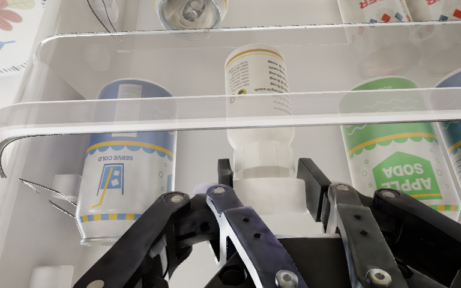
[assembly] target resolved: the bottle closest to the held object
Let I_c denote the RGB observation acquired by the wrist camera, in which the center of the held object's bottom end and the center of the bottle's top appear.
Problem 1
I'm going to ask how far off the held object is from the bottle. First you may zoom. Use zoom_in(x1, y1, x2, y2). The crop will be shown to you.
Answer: zoom_in(200, 120, 340, 260)
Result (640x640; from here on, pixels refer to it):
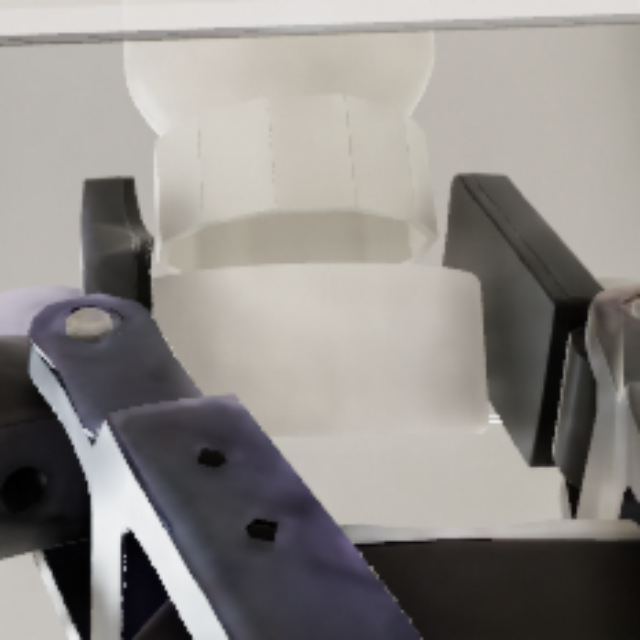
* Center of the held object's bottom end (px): (300, 285)
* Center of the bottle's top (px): (295, 252)
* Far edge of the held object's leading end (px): (302, 303)
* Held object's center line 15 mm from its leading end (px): (306, 406)
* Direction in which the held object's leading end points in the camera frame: [-0.02, -0.97, 0.25]
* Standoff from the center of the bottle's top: 7 mm
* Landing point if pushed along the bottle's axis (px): (296, 232)
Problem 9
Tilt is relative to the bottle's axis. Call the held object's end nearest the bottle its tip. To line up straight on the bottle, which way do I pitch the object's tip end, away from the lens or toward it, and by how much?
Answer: Away from the lens, 8.1°
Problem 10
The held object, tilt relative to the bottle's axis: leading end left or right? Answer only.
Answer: Right
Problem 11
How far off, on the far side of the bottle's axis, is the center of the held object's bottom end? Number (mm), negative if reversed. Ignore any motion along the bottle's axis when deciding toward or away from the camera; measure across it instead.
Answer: -9
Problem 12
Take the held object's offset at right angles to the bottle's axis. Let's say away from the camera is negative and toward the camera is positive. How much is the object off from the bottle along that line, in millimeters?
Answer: +9 mm
